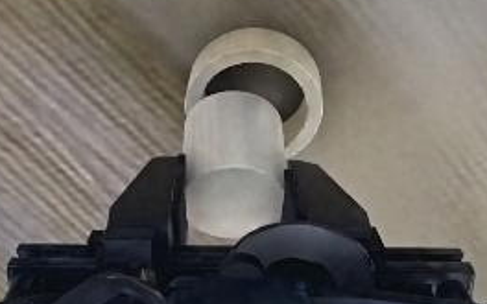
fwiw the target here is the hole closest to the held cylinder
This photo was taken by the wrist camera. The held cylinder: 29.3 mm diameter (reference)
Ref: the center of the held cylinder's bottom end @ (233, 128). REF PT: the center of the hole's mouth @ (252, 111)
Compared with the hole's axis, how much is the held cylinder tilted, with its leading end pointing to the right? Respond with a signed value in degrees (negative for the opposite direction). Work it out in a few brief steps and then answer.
Leading end at (233, 128)
30 mm back along its center line: (234, 203)
If it were straight, that would be at (226, 190)
The difference has a component of 8.9 px to the right
At about 3.76 px/mm, that's 8.9 / 3.76 = 2.4 mm
Its back end leans asin(2.4 / 30) = 5° that way, so its leading end points to the left
Answer: -5
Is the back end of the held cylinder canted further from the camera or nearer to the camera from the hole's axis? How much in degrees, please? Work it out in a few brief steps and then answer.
If it were straight, the held cylinder would be seen about 33° from end-on
It's seen about 42° from end-on
Its back end leans 42 - 33 = 9° further from the camera, so its leading end points nearer to the camera
Answer: Further, 9°
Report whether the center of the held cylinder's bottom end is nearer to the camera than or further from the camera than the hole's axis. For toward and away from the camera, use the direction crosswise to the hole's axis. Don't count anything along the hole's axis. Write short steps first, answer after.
Leading end at (233, 128), hole at (252, 111)
Gap along the axis ≈ 4.5 mm
Pushed straight in, it lands at (234, 120)
Its miss has a component of 10.9 px further from the camera
Scale that way ≈ 2.78 px/mm
Offset = 10.9 / 2.78 = 3.9 mm
Answer: Further
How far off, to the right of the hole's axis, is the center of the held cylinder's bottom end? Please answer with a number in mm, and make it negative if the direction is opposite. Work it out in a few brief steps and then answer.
Leading end at (233, 128), hole at (252, 111)
Gap along the axis ≈ 4.5 mm
Pushed straight in, it lands at (234, 120)
Its miss has a component of 18.0 px to the left
Scale that way ≈ 3.28 px/mm
Offset = 18.0 / 3.28 = 5.5 mm
Answer: -5.5
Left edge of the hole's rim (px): (199, 106)
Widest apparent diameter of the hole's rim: 108 px
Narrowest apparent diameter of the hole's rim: 92 px
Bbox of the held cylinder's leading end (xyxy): [185, 90, 281, 162]
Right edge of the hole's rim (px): (307, 115)
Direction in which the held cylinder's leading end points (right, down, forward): [0.02, -0.67, 0.74]
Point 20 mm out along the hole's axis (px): (250, 148)
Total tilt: 10°
